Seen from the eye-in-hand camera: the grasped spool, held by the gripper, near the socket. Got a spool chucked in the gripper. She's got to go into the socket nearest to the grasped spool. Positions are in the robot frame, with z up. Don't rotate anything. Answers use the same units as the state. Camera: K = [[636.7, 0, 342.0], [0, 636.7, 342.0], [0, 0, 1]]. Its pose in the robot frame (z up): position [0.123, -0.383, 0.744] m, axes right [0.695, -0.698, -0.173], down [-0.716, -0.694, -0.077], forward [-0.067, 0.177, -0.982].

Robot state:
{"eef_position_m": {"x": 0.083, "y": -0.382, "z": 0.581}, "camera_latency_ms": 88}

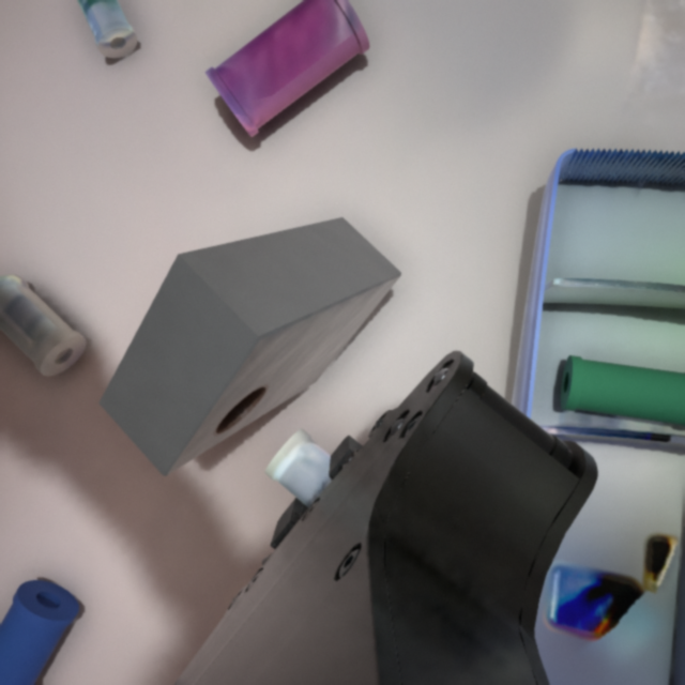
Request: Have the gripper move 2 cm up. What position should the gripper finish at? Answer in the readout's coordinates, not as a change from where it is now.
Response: {"x": 0.083, "y": -0.382, "z": 0.601}
